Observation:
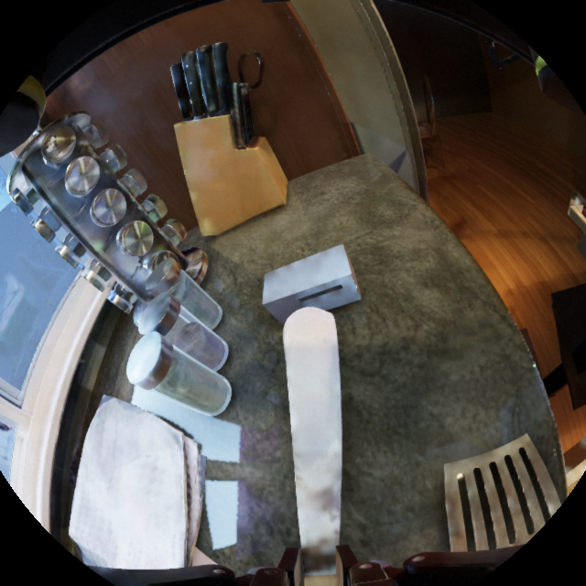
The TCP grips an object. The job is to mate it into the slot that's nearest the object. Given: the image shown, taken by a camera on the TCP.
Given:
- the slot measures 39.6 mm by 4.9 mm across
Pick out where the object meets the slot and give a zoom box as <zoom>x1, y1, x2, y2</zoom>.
<zoom>190, 240, 440, 490</zoom>
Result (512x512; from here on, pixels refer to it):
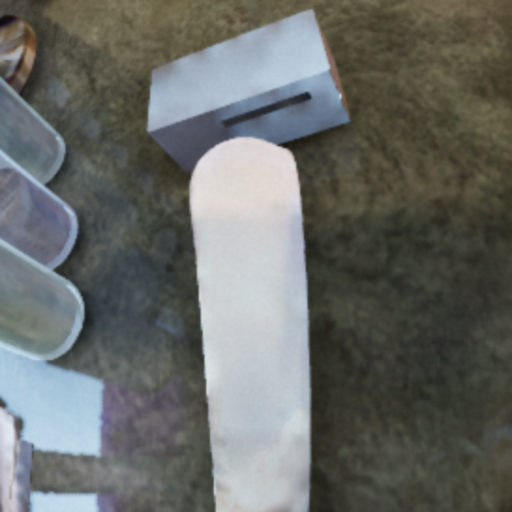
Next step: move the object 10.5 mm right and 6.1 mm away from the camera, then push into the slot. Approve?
No. Roll the object 21° counterclockwise, as seen from its rear end. Then make that move, and guide it straight in.
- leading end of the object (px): (241, 139)
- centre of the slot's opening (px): (265, 110)
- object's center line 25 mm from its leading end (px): (245, 195)
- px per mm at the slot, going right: 2.4
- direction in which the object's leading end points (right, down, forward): [-0.02, -0.73, 0.68]
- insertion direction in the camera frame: [-0.02, -0.75, 0.66]
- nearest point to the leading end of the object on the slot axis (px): (269, 146)
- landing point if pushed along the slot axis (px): (238, 103)
